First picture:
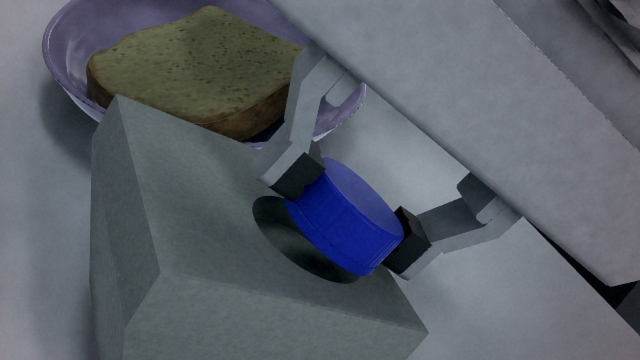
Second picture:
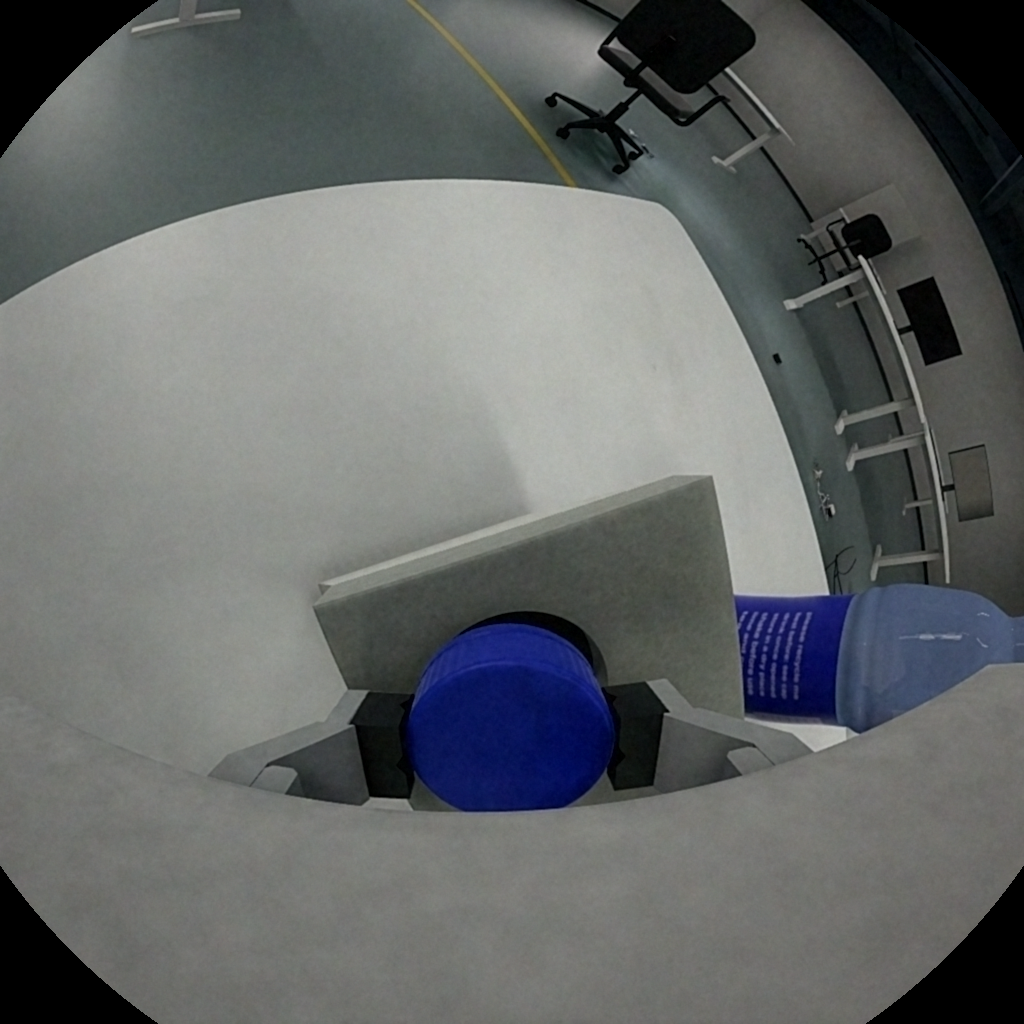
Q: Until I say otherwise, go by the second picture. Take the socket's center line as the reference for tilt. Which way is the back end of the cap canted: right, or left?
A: It's canted left.
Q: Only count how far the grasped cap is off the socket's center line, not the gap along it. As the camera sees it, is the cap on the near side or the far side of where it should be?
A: the near side
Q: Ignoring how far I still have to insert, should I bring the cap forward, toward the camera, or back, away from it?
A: I should bring it back.
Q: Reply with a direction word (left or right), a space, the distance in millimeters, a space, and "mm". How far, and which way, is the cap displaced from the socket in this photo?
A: left 3 mm
